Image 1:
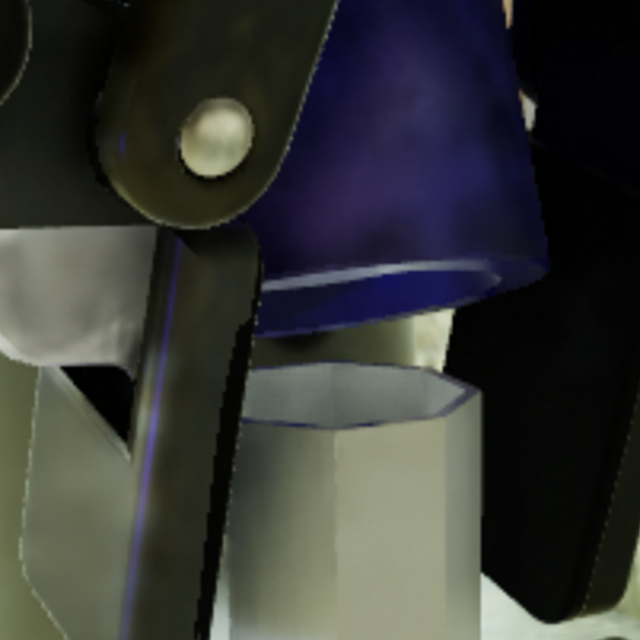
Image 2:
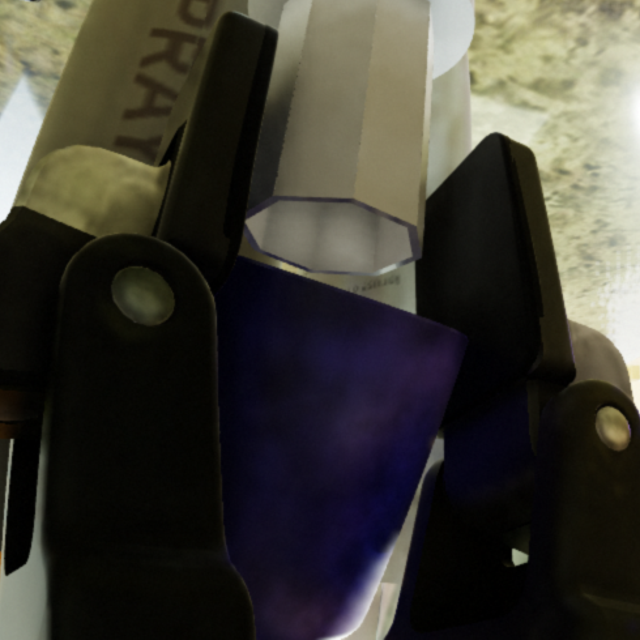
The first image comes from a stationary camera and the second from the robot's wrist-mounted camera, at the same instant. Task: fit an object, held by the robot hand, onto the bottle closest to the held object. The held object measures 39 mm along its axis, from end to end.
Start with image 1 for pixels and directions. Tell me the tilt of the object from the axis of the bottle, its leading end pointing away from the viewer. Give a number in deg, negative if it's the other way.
-19
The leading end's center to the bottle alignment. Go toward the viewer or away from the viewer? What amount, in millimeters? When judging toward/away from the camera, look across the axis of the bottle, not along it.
1 mm away
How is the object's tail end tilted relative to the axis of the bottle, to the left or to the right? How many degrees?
7 deg left
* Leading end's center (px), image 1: (331, 304)
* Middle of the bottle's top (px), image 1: (333, 392)
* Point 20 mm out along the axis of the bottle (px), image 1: (330, 146)
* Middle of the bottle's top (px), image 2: (329, 240)
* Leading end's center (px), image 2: (325, 294)
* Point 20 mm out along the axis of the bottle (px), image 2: (306, 395)
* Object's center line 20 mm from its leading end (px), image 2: (270, 449)
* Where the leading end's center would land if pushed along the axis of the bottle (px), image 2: (333, 239)
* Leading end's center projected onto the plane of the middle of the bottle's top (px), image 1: (332, 393)
